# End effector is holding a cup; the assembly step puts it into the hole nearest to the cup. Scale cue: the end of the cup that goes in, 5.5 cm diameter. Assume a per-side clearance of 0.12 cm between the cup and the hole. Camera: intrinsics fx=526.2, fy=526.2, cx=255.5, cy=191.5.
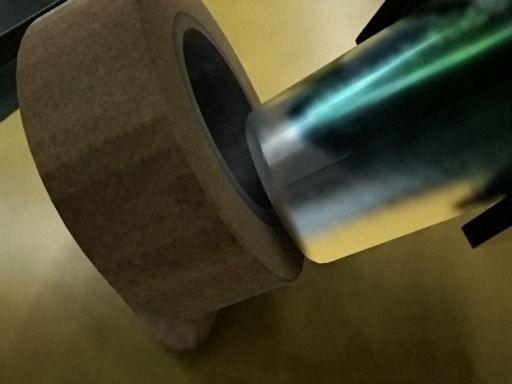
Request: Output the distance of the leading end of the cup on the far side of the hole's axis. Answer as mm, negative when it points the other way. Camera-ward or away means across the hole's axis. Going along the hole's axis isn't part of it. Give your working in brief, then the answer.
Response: Leading end at (279, 190), hole at (235, 120)
Gap along the axis ≈ 1.9 mm
Pushed straight in, it lands at (274, 193)
Its miss has a component of 6.0 px further from the camera
Scale that way ≈ 0.78 px/mm
Offset = 6.0 / 0.78 = 7.7 mm
Answer: 7.7
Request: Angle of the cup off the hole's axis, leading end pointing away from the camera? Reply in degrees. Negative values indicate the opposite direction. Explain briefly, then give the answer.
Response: If it were straight, the cup would be seen about 77° from end-on
It's seen about 80° from end-on
Its tail end leans 80 - 77 = 3° further from the camera, so its leading end points nearer to the camera
Answer: -3
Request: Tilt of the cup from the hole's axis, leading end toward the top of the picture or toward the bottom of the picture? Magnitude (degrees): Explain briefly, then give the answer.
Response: Leading end at (279, 190)
50 mm back along its center line: (433, 116)
If it were straight, that would be at (438, 124)
The difference has a component of 8.2 px toward the top of the picture
At about 3.49 px/mm, that's 8.2 / 3.49 = 2.3 mm
Its tail end leans asin(2.3 / 50) = 3° that way, so its leading end points toward the bottom of the picture
Answer: 3 deg down
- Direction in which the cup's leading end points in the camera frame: [-0.88, 0.43, 0.21]
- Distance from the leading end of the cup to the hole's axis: 25.8 mm
